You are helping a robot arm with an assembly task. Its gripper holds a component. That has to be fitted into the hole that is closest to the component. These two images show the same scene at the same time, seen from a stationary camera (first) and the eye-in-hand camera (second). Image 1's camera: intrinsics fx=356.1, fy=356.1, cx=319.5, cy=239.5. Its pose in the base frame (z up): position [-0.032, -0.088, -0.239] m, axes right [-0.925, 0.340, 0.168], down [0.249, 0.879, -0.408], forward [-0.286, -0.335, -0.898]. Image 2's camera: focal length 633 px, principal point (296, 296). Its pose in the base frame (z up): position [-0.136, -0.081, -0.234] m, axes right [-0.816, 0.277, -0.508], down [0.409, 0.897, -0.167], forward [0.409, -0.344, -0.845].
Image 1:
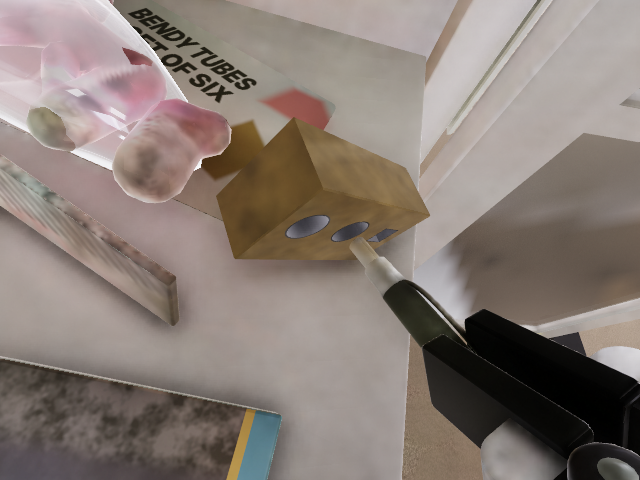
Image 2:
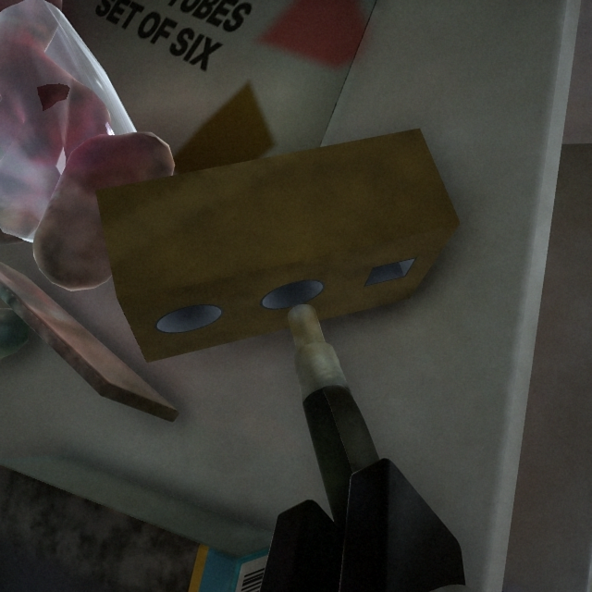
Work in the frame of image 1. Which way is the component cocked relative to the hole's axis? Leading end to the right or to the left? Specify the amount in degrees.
left, 15°
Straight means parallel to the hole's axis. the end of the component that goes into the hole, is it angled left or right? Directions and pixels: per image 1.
left
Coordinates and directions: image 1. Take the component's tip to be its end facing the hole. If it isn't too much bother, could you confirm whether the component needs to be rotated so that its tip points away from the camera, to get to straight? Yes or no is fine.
No
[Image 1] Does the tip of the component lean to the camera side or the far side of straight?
It leans to the far side, by 13°.
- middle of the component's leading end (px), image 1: (356, 242)
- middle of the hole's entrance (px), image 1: (350, 232)
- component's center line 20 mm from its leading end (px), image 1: (391, 284)
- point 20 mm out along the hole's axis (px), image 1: (372, 283)
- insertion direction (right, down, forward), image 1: [-0.34, -0.88, 0.34]
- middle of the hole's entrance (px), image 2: (292, 295)
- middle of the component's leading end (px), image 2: (300, 312)
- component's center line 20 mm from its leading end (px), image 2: (325, 389)
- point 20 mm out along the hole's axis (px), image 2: (319, 381)
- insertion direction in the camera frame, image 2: [-0.28, -0.90, 0.34]
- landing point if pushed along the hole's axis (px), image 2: (295, 294)
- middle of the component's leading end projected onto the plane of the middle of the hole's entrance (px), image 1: (351, 231)
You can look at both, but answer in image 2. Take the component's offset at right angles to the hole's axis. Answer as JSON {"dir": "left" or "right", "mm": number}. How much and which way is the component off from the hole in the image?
{"dir": "right", "mm": 0.6}
